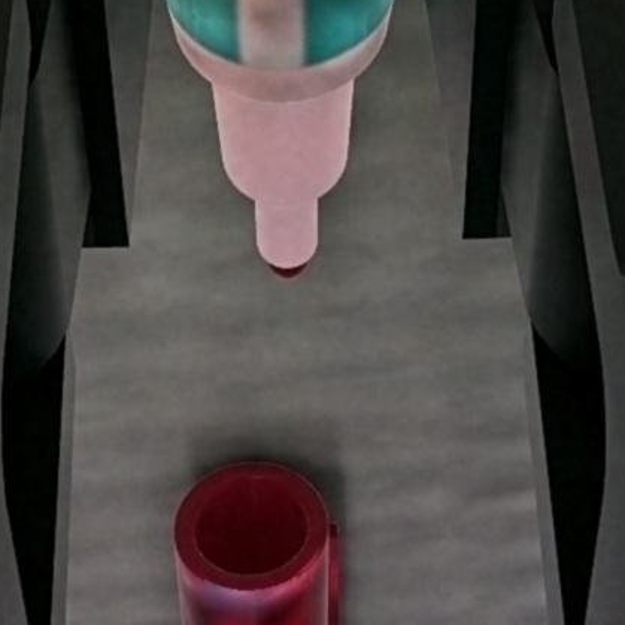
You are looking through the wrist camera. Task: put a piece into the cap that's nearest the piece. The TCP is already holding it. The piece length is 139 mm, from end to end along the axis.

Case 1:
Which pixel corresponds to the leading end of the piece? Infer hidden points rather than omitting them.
(288, 268)
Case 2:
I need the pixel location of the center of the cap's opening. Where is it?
(250, 522)
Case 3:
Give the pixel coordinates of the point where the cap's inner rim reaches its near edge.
(252, 572)
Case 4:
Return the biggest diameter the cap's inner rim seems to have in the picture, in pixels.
116
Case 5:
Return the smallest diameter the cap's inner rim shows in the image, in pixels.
96
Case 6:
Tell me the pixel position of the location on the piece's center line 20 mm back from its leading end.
(284, 144)
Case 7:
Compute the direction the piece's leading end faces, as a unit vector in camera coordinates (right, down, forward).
[0.00, 0.67, 0.74]
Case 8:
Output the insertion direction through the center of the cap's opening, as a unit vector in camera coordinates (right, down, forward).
[0.01, 0.86, 0.51]
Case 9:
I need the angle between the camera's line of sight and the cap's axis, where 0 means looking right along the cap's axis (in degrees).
38
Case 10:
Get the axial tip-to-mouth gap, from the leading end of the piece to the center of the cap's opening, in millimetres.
37
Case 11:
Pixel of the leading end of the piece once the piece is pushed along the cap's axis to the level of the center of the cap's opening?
(295, 542)
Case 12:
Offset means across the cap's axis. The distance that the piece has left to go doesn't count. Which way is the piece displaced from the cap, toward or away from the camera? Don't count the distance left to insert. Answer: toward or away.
toward
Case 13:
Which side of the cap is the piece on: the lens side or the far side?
the lens side
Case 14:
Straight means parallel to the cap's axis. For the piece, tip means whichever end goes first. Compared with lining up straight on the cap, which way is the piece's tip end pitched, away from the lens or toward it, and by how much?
Away from the lens, 17°
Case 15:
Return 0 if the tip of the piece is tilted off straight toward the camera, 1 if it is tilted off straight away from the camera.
1
